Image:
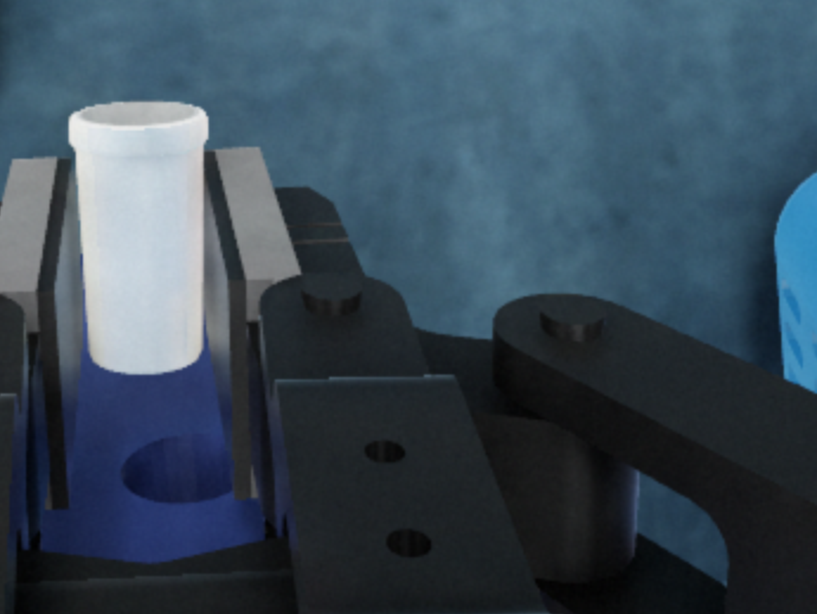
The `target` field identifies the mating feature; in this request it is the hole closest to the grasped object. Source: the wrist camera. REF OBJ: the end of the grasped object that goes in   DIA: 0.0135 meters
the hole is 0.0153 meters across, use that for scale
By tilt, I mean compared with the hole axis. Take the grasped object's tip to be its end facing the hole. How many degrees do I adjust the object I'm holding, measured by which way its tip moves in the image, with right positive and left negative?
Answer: 4°
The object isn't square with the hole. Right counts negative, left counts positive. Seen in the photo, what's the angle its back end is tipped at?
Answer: -4°
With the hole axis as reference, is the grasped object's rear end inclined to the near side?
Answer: no
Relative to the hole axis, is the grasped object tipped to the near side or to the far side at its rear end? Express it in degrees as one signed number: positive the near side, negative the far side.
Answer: -4
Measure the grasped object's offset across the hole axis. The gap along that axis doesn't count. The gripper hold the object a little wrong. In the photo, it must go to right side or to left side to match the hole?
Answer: Right side
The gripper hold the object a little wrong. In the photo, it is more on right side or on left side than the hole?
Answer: Left side
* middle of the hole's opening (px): (187, 467)
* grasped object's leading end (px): (145, 355)
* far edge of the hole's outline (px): (182, 434)
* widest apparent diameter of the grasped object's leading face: 113 px
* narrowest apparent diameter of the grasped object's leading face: 42 px
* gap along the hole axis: 15 mm
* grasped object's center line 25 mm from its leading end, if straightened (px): (122, 141)
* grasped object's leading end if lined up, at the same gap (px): (174, 348)
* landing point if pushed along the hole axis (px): (159, 474)
